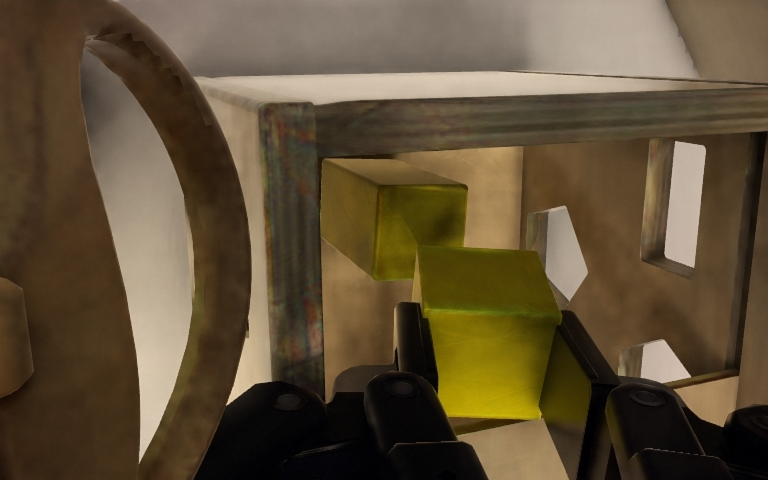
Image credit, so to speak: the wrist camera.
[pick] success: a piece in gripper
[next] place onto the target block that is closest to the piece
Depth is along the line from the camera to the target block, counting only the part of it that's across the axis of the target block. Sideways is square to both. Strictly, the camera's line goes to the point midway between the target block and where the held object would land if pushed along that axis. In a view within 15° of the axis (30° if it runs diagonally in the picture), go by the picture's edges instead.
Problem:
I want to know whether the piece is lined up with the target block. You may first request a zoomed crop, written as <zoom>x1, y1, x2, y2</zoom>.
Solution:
<zoom>210, 90, 590, 470</zoom>
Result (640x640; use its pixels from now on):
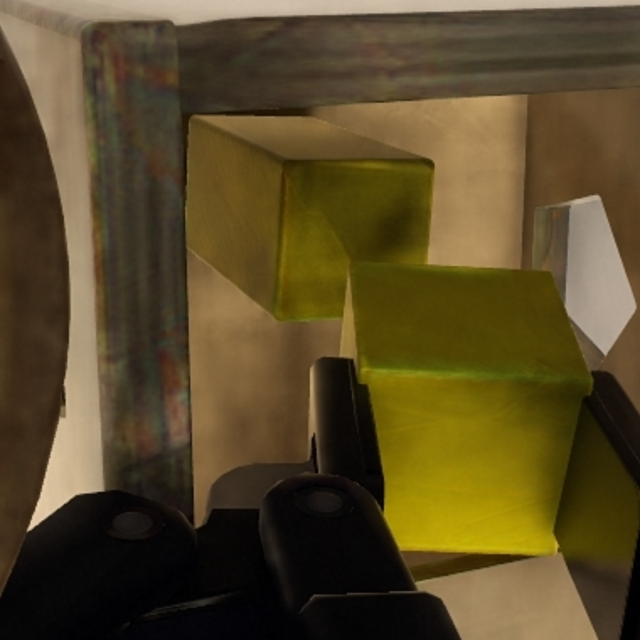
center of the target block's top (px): (358, 241)
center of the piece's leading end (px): (438, 349)
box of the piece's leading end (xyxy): [332, 259, 552, 432]
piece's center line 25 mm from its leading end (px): (460, 453)
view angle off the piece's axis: 34°
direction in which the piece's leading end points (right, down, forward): [-0.01, -0.48, 0.88]
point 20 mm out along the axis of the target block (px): (407, 268)

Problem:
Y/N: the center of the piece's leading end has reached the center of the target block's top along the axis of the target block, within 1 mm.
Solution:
no
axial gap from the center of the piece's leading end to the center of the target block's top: 39.4 mm
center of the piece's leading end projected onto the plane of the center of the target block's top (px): (335, 282)
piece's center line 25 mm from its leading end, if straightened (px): (527, 406)

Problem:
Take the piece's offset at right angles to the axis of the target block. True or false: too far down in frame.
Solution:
True

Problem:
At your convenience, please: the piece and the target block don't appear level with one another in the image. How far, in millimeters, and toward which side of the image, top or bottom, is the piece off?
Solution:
Toward the bottom, 8.2 mm

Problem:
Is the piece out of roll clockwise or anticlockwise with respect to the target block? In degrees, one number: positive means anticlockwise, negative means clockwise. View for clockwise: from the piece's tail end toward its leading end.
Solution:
+3

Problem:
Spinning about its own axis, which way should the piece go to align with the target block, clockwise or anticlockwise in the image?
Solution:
It should go clockwise.

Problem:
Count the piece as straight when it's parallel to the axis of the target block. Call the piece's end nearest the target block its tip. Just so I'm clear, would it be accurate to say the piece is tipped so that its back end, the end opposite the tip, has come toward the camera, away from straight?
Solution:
Yes

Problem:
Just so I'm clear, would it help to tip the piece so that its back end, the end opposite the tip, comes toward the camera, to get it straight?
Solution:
No
